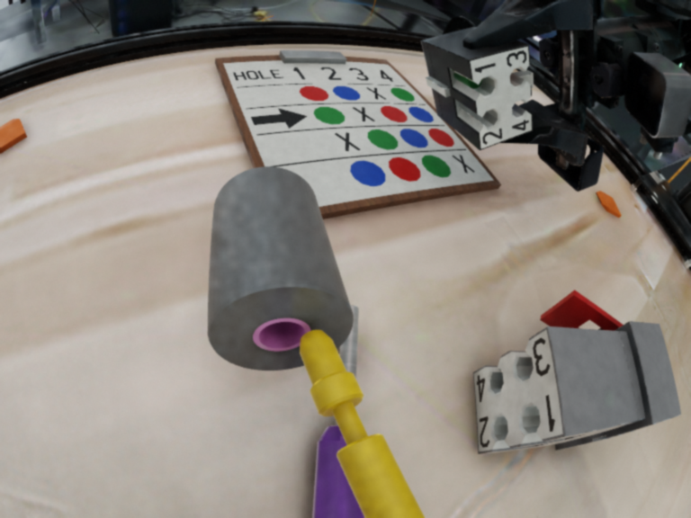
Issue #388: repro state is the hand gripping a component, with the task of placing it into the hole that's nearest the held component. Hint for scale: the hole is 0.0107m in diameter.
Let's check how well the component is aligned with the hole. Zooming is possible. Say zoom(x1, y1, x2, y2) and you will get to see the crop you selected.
zoom(190, 220, 470, 500)
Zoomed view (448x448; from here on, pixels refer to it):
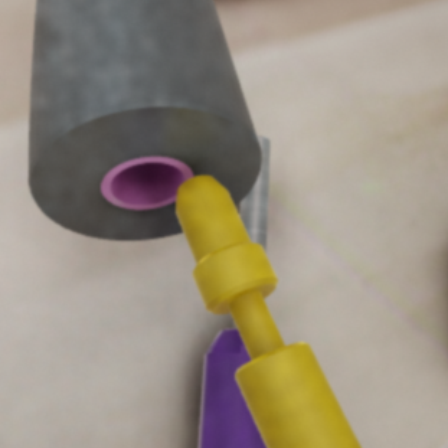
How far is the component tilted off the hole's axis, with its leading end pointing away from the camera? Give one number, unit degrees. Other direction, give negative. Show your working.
If it were straight, the component would be seen about 57° from end-on
It's seen about 62° from end-on
Its back end leans 62 - 57 = 5° away from the camera, so its leading end points toward the camera
=> -5
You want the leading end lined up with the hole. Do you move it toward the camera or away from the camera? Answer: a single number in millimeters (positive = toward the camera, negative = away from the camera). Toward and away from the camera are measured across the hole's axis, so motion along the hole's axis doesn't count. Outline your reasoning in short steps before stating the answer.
Leading end at [195, 185], hole at [147, 184]
Gap along the axis ≈ 2.7 mm
Pushed straight in, it lands at [191, 169]
Its miss has a component of 7.9 px toward the camera
Scale that way ≈ 3.97 px/mm
Offset = 7.9 / 3.97 = 2.0 mm
=> -2.0
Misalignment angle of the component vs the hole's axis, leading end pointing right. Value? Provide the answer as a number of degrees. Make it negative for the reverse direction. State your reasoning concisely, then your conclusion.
Leading end at [195, 185]
30 mm back along its center line: [286, 390]
If it were straight, that would be at [247, 400]
The difference has a component of 41.8 px right
At about 8.84 px/mm, that's 41.8 / 8.84 = 4.7 mm
Its back end leans asin(4.7 / 30) = 9° that way, so its leading end points left
=> -9
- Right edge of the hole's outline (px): [184, 178]
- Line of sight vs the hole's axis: 57°
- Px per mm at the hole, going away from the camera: 3.9
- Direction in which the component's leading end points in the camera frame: [-0.39, -0.70, 0.60]
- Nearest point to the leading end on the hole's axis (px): [150, 200]
